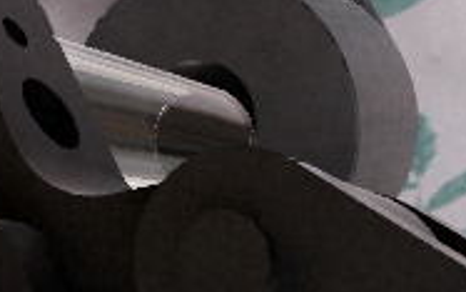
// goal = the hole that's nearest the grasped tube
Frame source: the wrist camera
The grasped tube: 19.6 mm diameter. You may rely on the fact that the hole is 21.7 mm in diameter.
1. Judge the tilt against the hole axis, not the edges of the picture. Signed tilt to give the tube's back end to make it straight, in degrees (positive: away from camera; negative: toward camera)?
+2°
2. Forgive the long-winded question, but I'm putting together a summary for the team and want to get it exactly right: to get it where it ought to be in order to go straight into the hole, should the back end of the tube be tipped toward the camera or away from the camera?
Away
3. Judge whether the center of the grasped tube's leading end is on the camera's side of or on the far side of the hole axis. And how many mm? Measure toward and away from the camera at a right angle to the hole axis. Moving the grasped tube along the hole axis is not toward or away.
4 mm to the camera's side
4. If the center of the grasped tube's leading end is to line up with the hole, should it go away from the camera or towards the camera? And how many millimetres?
4 mm away
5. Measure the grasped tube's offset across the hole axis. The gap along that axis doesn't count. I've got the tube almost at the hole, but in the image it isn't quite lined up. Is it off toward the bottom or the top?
bottom
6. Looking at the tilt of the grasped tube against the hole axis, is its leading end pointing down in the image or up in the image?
Down
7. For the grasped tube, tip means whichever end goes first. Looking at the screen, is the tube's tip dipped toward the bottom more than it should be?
Yes
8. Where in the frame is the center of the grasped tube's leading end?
(202, 143)
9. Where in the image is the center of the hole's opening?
(199, 118)
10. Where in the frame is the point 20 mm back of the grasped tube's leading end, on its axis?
(148, 131)
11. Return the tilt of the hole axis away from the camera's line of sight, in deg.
26
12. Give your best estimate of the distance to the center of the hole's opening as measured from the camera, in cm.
18.5 cm
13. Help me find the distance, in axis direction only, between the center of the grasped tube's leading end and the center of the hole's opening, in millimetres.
8
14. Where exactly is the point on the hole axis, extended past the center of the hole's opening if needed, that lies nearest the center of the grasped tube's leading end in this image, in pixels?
(178, 120)
